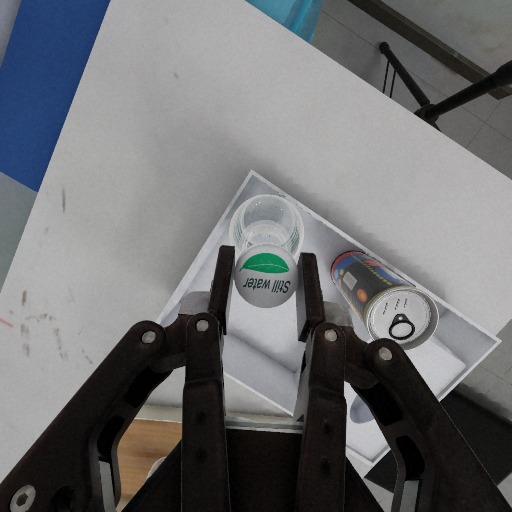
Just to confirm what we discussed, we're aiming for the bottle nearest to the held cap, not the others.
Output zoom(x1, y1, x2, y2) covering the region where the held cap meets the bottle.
zoom(170, 180, 310, 320)
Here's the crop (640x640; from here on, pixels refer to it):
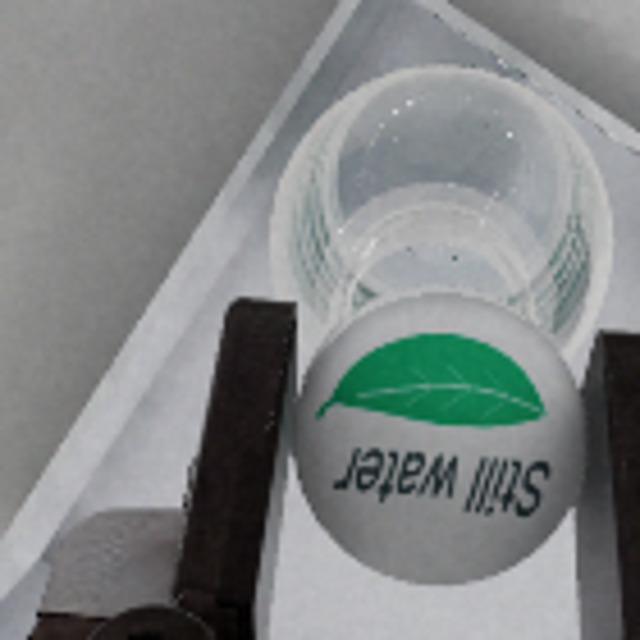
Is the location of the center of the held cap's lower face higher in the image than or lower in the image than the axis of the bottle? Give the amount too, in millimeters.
9.6 mm lower
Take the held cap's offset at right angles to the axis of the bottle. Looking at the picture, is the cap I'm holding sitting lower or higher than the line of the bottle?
lower
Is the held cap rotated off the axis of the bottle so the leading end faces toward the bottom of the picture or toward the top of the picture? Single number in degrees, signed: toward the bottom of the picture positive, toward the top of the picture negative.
9
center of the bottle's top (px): x=431, y=332
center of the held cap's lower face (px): x=436, y=422
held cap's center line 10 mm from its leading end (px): x=438, y=434
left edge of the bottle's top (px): x=324, y=331
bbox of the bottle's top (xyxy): [325, 227, 537, 433]
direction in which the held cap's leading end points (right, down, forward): [0.00, -0.07, 1.00]
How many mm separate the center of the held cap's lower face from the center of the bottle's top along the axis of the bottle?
Hard to tell when looking along the axis: probably 1 to 17 mm. A look from the side would settle it.
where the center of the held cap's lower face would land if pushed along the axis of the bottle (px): x=436, y=409
